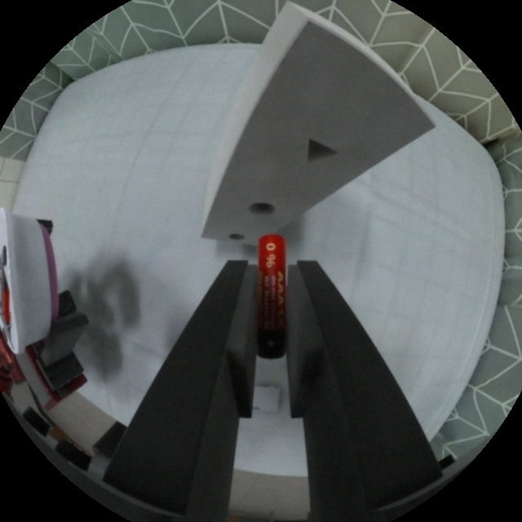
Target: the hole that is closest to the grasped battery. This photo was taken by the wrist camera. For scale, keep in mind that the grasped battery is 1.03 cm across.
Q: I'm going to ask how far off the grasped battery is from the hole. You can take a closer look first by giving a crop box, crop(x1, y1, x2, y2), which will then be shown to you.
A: crop(180, 190, 360, 370)
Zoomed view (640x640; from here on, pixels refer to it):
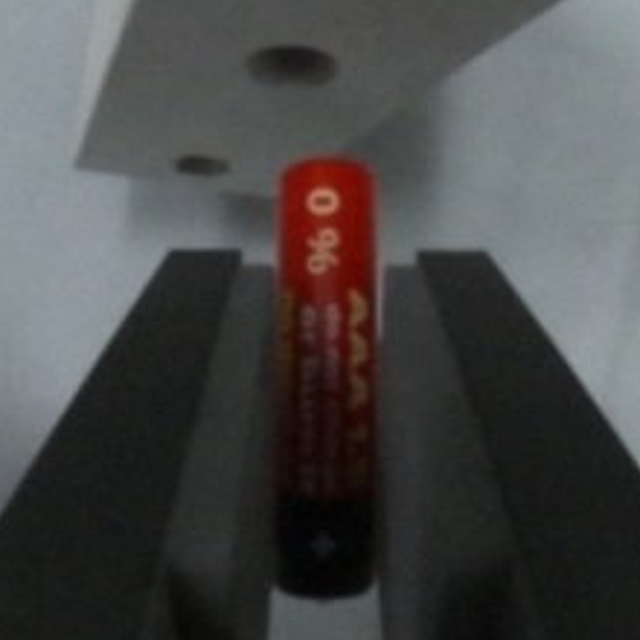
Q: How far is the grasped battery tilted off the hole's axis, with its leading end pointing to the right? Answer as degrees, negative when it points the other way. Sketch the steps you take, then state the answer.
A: Leading end at (327, 170)
30 mm back along its center line: (325, 459)
If it were straight, that would be at (319, 459)
The difference has a component of 6.0 px to the right
At about 10.13 px/mm, that's 6.0 / 10.13 = 0.6 mm
Its tail end leans asin(0.6 / 30) = 1° that way, so its leading end points to the left
=> -1
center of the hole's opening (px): (291, 68)
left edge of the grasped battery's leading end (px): (278, 169)
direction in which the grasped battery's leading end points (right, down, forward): [0.01, -0.97, 0.23]
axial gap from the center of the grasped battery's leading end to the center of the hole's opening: 12.3 mm
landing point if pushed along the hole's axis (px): (328, 67)
